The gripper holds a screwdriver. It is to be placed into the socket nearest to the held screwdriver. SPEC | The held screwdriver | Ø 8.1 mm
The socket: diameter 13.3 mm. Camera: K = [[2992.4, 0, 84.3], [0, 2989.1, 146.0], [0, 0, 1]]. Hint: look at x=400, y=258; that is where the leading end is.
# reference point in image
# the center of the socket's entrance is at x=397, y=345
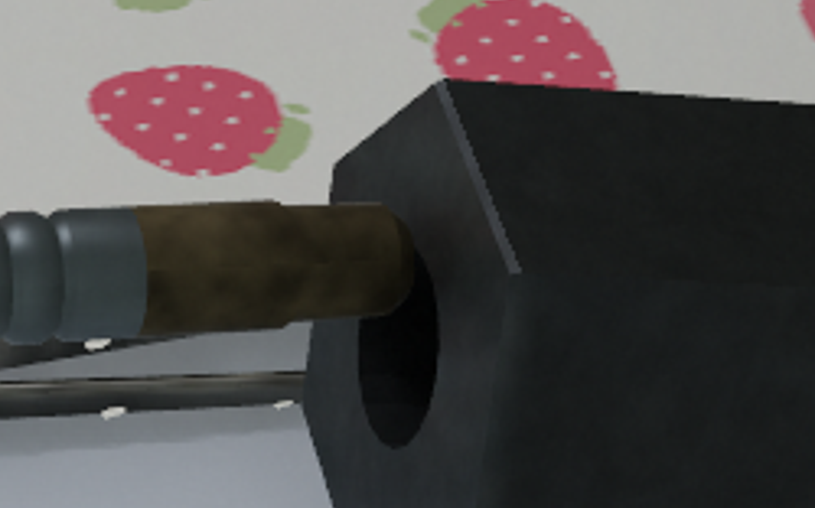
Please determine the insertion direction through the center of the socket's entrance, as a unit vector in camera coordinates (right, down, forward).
[0.96, 0.06, 0.29]
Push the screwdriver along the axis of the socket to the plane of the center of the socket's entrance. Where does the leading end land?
x=421, y=259
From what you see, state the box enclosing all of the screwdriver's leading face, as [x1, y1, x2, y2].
[380, 202, 421, 313]
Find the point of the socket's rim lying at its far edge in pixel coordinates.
x=357, y=341
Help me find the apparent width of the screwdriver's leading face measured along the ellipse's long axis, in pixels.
112 px
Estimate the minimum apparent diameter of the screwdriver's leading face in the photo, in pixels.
40 px
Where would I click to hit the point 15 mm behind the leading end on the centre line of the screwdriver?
x=174, y=269
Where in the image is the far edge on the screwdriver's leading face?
x=380, y=257
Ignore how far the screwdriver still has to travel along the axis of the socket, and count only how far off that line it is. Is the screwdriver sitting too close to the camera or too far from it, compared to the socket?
Too close
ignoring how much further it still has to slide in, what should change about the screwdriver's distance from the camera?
make it farther
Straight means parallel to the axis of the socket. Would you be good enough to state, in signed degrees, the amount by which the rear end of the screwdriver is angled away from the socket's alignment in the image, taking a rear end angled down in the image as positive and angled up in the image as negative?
+5°
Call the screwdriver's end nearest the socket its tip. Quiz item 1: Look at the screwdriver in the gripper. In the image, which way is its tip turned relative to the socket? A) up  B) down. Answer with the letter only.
A
